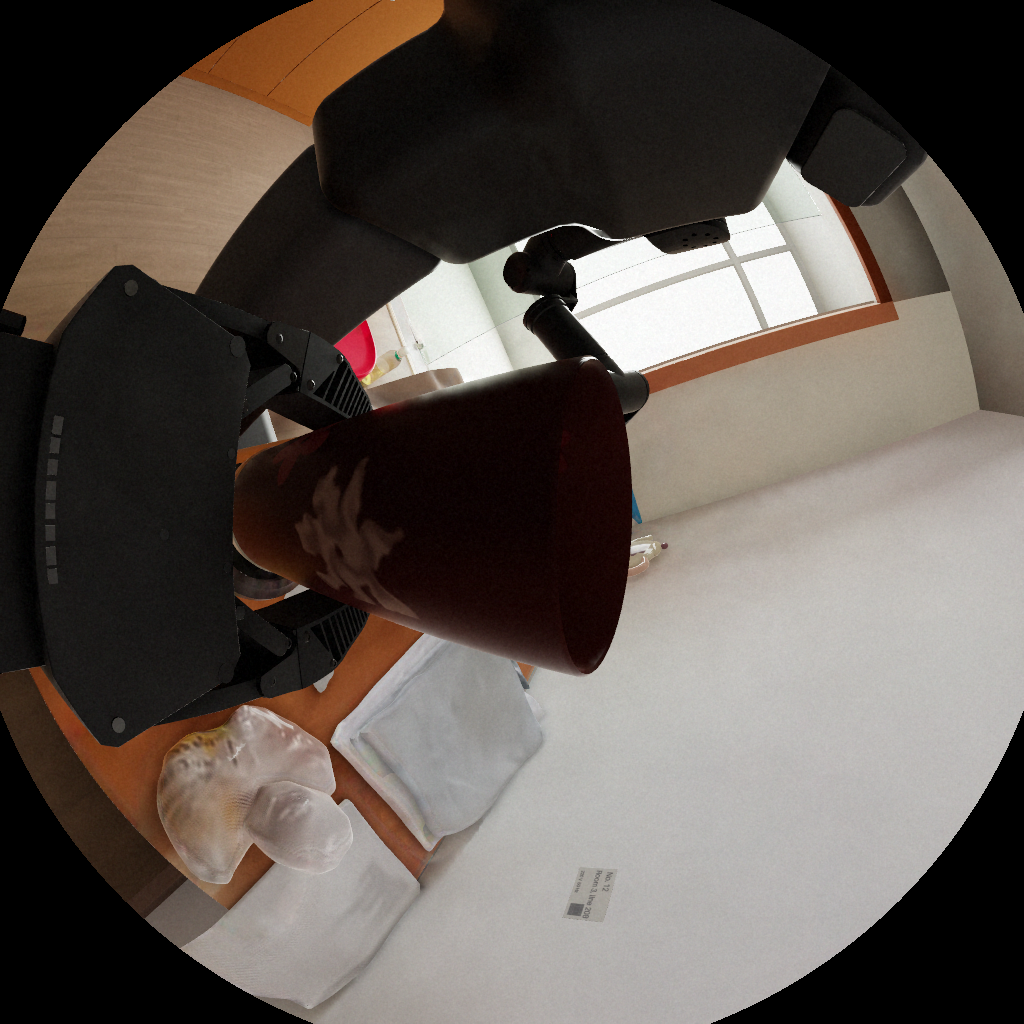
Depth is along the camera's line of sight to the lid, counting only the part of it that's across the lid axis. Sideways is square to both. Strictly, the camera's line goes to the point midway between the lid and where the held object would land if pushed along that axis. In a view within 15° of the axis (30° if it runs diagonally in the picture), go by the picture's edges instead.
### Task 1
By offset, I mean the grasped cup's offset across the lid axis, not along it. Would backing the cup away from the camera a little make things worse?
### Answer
No

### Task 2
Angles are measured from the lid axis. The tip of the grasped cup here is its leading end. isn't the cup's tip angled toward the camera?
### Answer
no

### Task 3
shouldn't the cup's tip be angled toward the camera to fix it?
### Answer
yes

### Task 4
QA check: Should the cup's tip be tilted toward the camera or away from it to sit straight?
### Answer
The tip should be tilted 8.4° toward the camera.

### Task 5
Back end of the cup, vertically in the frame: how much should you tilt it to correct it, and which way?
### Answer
14.8°, up

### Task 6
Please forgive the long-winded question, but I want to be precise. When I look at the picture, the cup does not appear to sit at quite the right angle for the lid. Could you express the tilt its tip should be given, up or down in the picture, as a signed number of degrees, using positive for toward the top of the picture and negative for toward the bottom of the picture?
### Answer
-14.8°
